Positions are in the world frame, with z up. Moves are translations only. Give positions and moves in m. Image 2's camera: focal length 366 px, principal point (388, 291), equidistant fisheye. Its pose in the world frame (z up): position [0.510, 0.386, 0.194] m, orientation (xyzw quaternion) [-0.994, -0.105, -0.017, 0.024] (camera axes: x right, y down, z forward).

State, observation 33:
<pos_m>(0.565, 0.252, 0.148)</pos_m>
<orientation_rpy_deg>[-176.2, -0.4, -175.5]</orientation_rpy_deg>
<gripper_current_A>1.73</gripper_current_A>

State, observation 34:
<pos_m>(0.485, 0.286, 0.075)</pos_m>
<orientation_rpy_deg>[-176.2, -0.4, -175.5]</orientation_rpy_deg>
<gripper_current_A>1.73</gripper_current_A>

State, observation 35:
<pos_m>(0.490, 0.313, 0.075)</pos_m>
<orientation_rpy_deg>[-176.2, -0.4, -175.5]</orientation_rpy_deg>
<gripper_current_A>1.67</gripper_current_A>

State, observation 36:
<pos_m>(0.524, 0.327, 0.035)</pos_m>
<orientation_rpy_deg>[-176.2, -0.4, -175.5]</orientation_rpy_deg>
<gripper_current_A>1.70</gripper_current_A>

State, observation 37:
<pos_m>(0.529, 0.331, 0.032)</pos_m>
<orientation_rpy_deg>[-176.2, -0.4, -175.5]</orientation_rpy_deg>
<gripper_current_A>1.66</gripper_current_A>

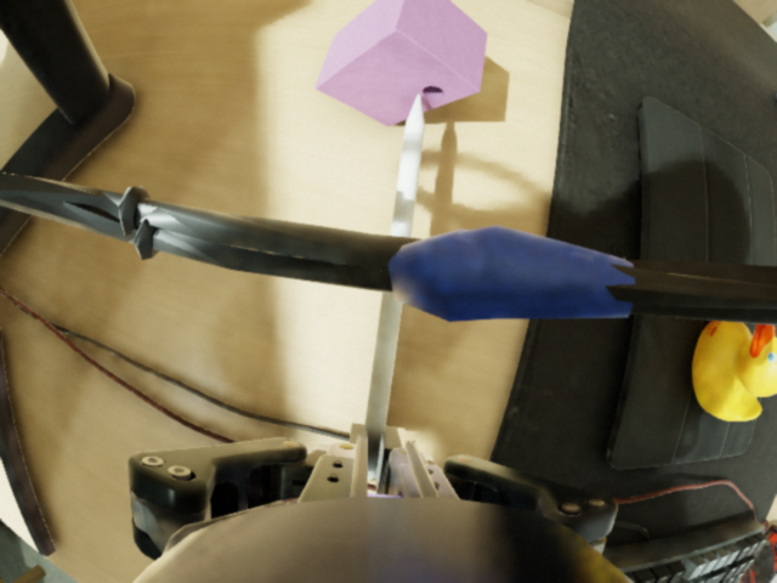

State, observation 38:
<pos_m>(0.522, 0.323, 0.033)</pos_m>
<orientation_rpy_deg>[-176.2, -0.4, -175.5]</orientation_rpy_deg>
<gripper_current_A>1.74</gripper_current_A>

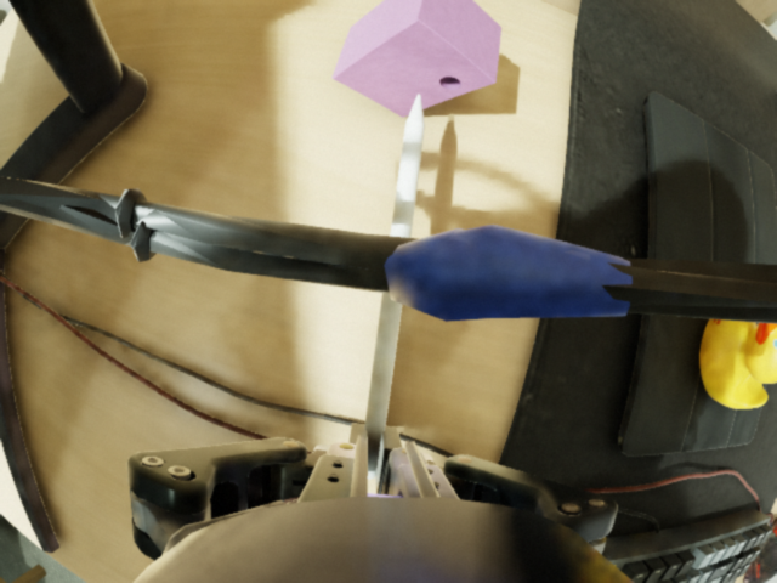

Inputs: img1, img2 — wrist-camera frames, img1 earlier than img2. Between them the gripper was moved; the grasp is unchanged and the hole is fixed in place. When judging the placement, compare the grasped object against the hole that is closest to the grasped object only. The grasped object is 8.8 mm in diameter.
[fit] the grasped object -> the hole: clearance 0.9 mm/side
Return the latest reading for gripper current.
1.74 A
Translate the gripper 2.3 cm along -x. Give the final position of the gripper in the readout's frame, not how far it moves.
(0.499, 0.323, 0.033)
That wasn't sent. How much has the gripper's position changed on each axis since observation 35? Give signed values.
(0.032, 0.010, -0.042)
